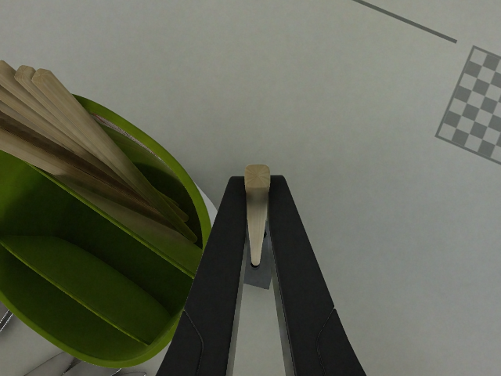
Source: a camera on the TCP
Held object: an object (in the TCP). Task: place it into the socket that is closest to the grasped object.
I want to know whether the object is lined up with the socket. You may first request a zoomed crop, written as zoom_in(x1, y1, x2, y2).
zoom_in(210, 230, 310, 330)
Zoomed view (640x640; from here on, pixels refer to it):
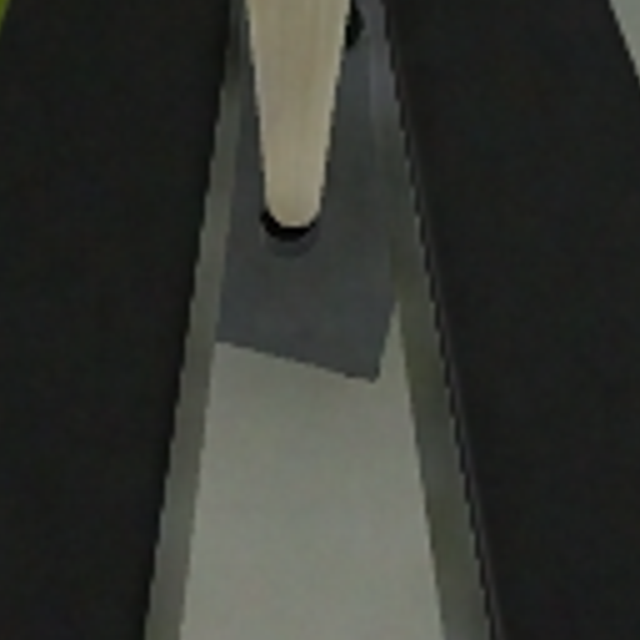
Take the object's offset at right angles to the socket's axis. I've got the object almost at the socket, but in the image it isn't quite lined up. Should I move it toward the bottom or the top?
bottom
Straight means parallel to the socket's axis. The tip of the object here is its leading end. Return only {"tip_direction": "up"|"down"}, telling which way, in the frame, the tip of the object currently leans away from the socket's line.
{"tip_direction": "down"}
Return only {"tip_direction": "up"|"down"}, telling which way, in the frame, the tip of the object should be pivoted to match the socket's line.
{"tip_direction": "up"}
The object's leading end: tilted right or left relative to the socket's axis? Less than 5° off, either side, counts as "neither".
neither
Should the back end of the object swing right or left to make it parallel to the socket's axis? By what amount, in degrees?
0°
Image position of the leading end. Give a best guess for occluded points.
(293, 200)
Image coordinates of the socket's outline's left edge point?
(258, 227)
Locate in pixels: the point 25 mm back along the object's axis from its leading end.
(294, 173)
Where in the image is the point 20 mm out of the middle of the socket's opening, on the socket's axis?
(290, 241)
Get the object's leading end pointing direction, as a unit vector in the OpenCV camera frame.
[0.01, 0.24, 0.97]
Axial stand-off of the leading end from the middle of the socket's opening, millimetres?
Can't tell exactly when looking along the axis: roughly 0 to 11 mm. A side view would settle it.
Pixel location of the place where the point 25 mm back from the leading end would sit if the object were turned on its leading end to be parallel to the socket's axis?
(295, 215)
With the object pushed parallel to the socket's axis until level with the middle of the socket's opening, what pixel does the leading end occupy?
(293, 198)
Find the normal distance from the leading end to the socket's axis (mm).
2.8 mm
